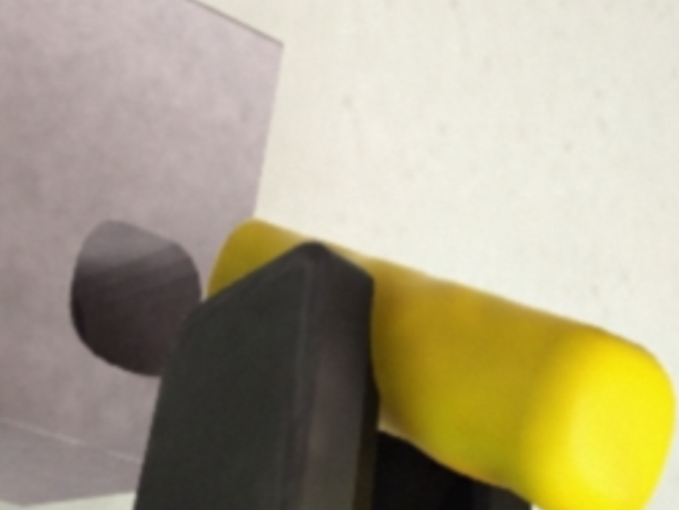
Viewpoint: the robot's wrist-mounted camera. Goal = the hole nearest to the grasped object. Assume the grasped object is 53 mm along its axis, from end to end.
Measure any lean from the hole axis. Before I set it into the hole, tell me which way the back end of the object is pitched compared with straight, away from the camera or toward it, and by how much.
Toward the camera by 13°
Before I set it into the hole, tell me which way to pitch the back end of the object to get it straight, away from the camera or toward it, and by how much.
Away from the camera by 13°
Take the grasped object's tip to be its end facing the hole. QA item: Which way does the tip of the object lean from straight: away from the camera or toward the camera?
The tip leans 13° away from the camera.
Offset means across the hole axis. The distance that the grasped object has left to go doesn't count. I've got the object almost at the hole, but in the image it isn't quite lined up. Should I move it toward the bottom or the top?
top
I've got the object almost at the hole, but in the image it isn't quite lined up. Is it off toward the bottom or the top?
bottom
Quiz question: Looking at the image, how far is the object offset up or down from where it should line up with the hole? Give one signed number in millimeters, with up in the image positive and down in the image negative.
-2 mm
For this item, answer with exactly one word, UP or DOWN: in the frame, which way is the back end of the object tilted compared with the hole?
DOWN
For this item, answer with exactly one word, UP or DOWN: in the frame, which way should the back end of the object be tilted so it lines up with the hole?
UP
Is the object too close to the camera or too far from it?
Too close
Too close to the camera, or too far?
Too close.
